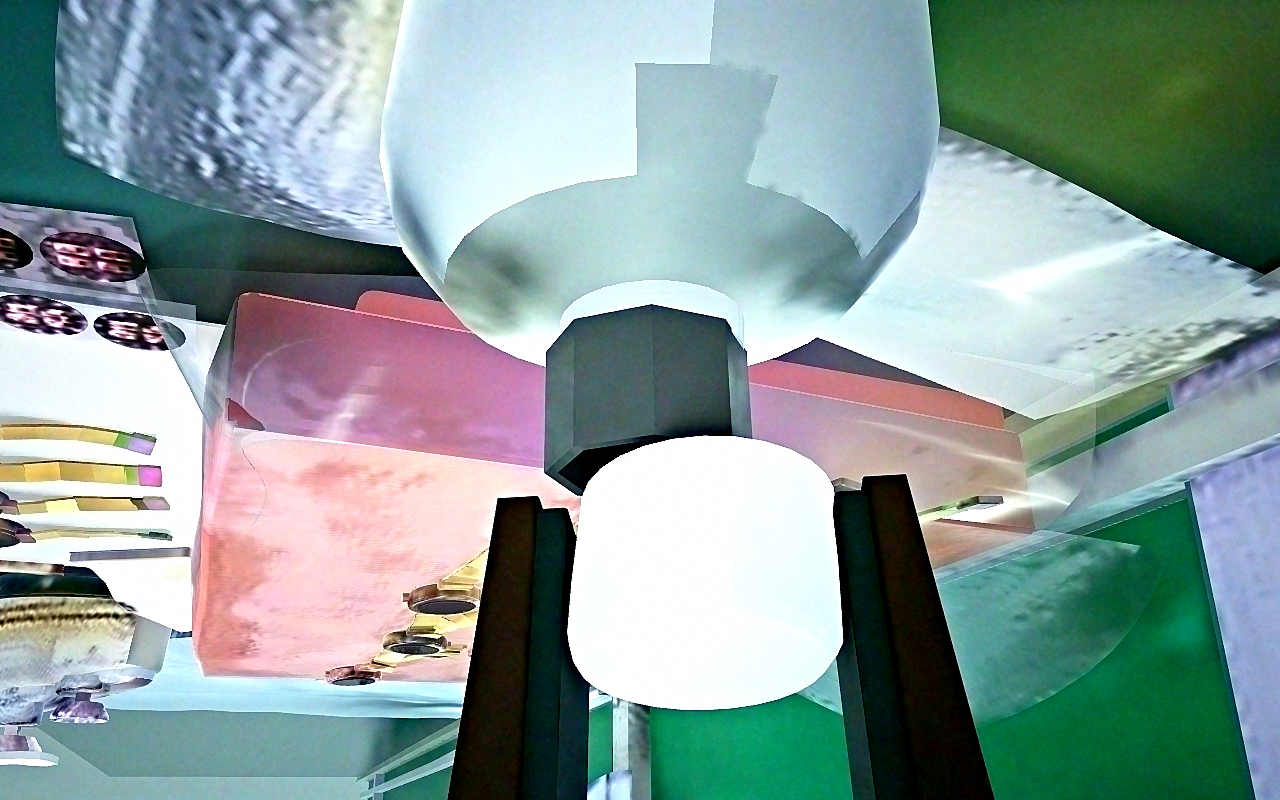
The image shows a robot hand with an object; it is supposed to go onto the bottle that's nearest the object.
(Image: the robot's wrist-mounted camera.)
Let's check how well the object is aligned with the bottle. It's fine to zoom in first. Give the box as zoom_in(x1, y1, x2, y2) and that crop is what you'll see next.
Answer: zoom_in(440, 170, 1060, 790)
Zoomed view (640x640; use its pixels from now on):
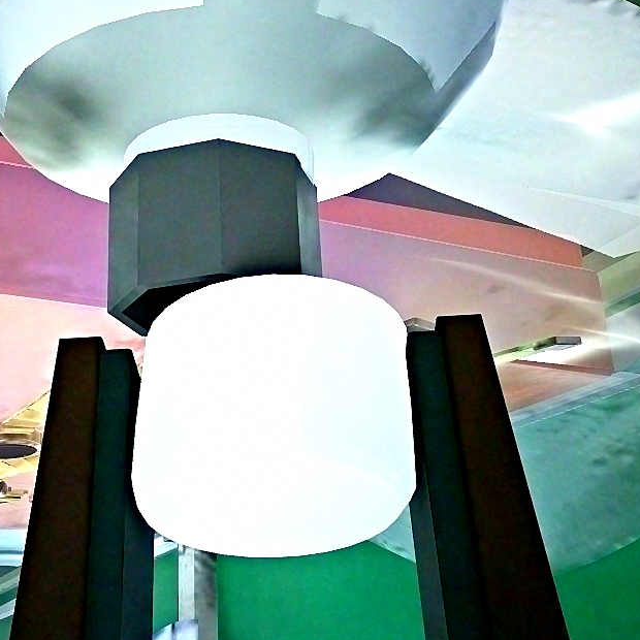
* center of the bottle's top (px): [217, 311]
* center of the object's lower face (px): [275, 347]
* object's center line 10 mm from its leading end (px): [279, 432]
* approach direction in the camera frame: [-0.02, -0.92, 0.39]
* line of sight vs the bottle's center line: 71°
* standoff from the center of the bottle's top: 4.1 mm
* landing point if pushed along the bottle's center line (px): [274, 311]
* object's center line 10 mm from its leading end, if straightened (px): [280, 440]
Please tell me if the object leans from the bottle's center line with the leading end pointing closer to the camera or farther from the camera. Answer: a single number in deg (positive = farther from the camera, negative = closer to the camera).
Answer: +14
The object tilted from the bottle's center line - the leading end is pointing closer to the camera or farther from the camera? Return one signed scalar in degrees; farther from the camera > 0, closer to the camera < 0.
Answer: +14
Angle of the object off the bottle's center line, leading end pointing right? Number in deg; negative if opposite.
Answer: +1
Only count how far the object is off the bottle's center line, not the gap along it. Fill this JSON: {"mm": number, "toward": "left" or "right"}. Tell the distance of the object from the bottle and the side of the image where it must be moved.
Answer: {"mm": 6.2, "toward": "left"}
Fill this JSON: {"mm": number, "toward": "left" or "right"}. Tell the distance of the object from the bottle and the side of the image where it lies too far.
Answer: {"mm": 6.2, "toward": "right"}
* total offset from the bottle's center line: 6.2 mm
